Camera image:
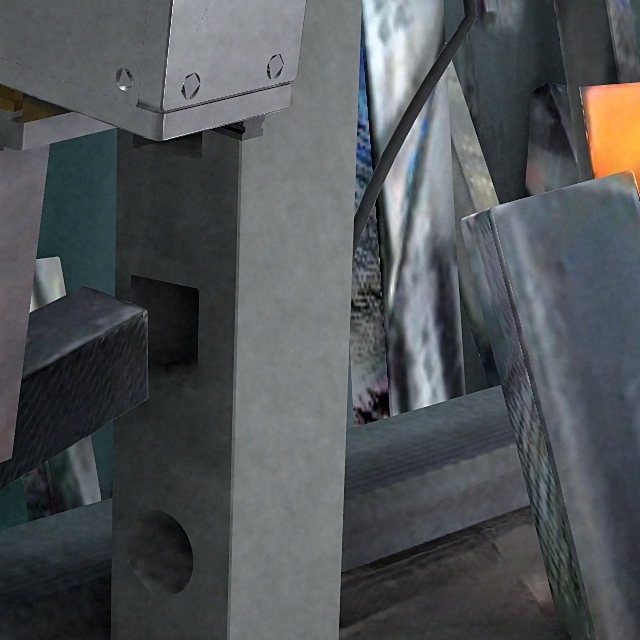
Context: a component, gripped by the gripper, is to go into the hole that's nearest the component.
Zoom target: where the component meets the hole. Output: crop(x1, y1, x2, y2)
crop(40, 240, 320, 520)
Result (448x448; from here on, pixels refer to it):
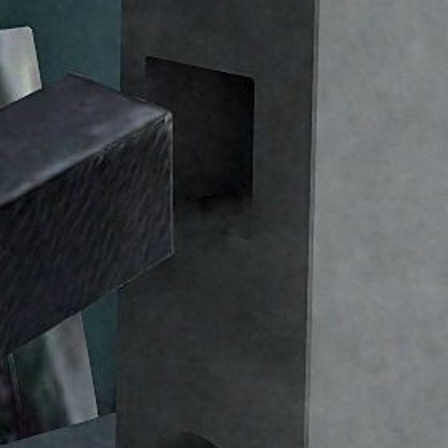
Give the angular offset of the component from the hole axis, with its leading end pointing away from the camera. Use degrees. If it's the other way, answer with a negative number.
-5
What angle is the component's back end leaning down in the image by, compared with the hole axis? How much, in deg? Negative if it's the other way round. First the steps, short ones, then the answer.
Leading end at (125, 161)
20 mm back along its center line: (39, 209)
If it were straight, that would be at (39, 183)
The difference has a component of 25.0 px down in the image
At about 6.31 px/mm, that's 25.0 / 6.31 = 4.0 mm
Its back end leans asin(4.0 / 20) = 12° that way, so its leading end points up in the image
So: 12
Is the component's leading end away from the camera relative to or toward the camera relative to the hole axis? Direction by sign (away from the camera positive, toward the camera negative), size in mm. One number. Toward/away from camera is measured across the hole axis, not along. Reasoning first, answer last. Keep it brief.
Leading end at (125, 161), hole at (197, 147)
Gap along the axis ≈ 17.7 mm
Pushed straight in, it lands at (197, 143)
Its miss has a component of 1.1 px toward the camera
Scale that way ≈ 4.39 px/mm
Offset = 1.1 / 4.39 = 0.3 mm
So: -0.3
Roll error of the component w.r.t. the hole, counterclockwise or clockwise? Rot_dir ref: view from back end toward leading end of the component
clockwise
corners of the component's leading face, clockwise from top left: (75, 68), (173, 110), (175, 254), (78, 210)
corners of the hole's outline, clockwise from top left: (145, 55), (254, 78), (251, 241), (142, 214)
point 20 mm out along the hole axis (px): (115, 168)
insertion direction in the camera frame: [0.61, -0.16, 0.77]
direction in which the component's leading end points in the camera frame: [0.62, -0.37, 0.69]
